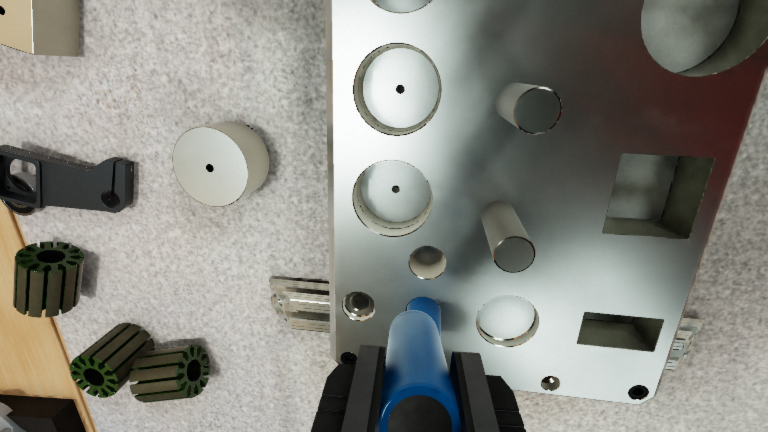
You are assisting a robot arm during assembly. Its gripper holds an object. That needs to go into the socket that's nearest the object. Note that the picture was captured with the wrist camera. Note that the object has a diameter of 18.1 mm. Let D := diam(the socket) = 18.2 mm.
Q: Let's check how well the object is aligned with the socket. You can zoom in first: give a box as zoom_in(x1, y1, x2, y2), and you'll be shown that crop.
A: zoom_in(260, 92, 600, 432)
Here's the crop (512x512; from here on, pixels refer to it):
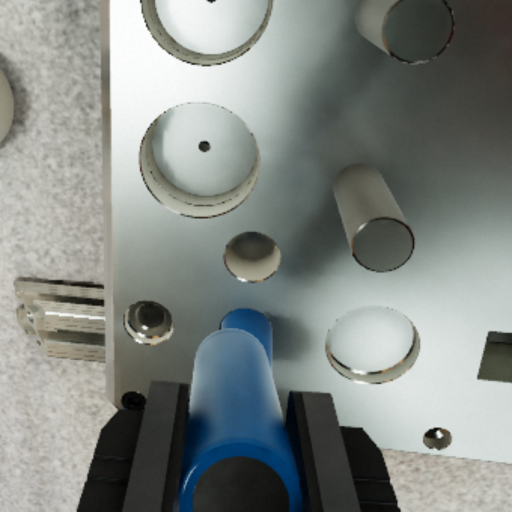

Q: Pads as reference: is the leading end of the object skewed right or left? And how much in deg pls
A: 0°

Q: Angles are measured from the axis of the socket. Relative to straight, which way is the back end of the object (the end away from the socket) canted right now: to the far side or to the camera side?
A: Camera side

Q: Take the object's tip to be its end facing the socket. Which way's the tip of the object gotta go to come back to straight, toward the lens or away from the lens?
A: Toward

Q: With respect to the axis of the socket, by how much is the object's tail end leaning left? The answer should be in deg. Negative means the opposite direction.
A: -3

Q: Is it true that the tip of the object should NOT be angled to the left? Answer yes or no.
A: yes
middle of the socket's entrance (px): (251, 257)
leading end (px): (231, 363)
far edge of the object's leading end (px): (228, 399)
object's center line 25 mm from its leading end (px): (233, 401)
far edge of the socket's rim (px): (249, 281)
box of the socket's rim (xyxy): [224, 232, 279, 281]
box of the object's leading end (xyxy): [194, 327, 267, 399]
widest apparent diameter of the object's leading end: 73 px
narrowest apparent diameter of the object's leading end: 72 px
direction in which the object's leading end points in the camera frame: [0.05, -0.02, 1.00]
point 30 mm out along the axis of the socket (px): (248, 302)
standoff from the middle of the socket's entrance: 59.8 mm
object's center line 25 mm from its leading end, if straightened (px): (223, 436)
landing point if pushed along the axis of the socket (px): (242, 256)
